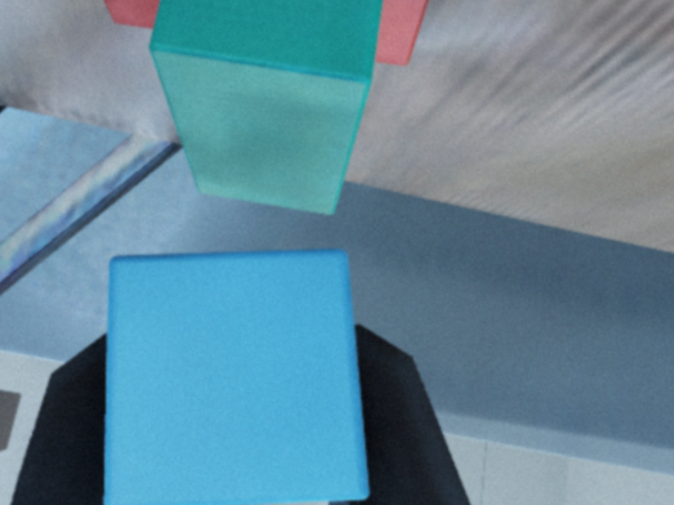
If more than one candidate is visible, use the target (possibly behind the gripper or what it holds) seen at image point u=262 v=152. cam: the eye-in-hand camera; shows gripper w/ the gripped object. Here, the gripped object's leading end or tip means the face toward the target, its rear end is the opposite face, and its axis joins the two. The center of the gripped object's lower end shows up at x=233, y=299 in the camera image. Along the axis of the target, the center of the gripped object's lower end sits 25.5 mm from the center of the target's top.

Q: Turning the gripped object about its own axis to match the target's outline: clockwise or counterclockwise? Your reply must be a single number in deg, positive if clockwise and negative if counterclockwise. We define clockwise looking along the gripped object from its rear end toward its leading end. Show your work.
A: Across its leading end, its midline runs from x=143, y=302 to x=321, y=296
Matched to the target, that would run from x=144, y=302 to x=322, y=295
So it's rolled about 2° clockwise
Answer: -2
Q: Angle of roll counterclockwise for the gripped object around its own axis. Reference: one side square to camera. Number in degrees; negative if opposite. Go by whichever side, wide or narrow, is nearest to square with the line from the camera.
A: 1
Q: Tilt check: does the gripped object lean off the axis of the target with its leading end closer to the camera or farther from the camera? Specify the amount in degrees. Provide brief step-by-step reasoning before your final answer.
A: If it were straight, the gripped object would be seen about 81° from end-on
It's seen about 79° from end-on
Its rear end leans 81 - 79 = 2° closer to the camera, so its leading end points farther from the camera
Answer: Farther, 2 deg
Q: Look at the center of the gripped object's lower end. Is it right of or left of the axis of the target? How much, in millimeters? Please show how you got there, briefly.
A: Leading end at x=233, y=299, target at x=262, y=152
Gap along the axis ≈ 25.5 mm
Pushed straight on, it lands at x=261, y=151
Its miss has a component of 0.9 px left
Scale that way ≈ 5.92 px/mm
Offset = 0.9 / 5.92 = 0.2 mm
Answer: Left, 0.2 mm
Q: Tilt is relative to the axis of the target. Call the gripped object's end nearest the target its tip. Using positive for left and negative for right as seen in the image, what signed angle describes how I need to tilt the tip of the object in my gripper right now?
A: -12°
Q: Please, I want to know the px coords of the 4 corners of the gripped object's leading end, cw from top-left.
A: x=106, y=253, x=349, y=245, x=306, y=325, x=165, y=330
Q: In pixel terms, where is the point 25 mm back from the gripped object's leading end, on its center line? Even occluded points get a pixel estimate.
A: x=237, y=465
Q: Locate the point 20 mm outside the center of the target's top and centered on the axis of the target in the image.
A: x=240, y=266
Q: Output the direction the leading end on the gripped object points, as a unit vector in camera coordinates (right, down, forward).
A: [-0.04, -0.95, 0.30]
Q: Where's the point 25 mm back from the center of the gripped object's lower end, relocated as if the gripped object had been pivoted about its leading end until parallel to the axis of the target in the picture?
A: x=201, y=462
